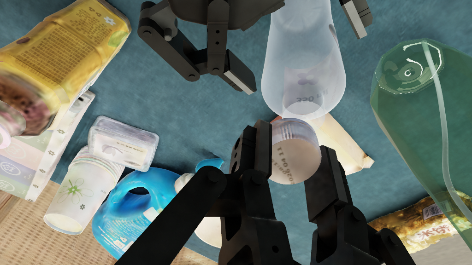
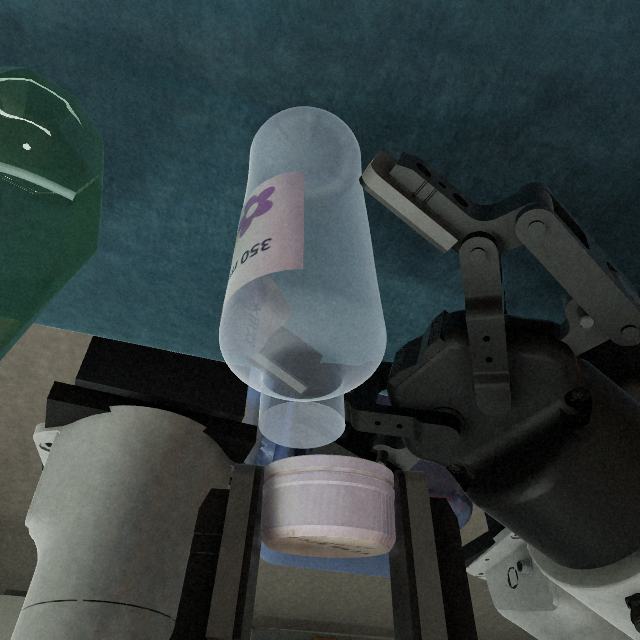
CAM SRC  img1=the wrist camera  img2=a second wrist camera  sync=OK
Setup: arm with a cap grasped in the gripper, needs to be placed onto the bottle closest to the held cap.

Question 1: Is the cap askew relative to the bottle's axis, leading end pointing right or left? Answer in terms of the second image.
Right

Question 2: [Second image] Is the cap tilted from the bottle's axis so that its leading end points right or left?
Right

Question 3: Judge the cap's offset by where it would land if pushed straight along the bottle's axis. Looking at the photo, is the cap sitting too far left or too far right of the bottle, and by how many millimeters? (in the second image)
Too far right, 7.4 mm

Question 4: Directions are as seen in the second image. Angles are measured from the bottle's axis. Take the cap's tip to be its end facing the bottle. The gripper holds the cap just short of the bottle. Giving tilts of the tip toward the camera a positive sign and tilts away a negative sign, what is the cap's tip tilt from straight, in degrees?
+11°

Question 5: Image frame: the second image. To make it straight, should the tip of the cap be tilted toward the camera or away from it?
The tip should be tilted 11° away from the camera.

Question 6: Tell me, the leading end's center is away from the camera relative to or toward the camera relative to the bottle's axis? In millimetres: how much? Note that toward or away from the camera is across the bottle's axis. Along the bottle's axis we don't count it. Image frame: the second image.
Toward, 7.0 mm

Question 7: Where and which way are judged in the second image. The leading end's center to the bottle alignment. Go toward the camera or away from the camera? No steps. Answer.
Away
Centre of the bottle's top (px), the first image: (303, 118)
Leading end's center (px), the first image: (287, 143)
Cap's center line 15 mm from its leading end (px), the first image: (291, 159)
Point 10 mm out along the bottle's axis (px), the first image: (304, 129)
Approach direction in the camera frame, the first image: [0.11, -0.66, 0.74]
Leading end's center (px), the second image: (328, 474)
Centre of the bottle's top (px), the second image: (301, 426)
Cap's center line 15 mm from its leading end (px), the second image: (326, 538)
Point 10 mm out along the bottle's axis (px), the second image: (300, 457)
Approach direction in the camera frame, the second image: [0.00, -0.72, 0.69]
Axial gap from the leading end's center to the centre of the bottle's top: 18.8 mm
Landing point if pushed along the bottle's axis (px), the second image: (327, 412)
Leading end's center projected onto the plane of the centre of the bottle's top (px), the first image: (286, 121)
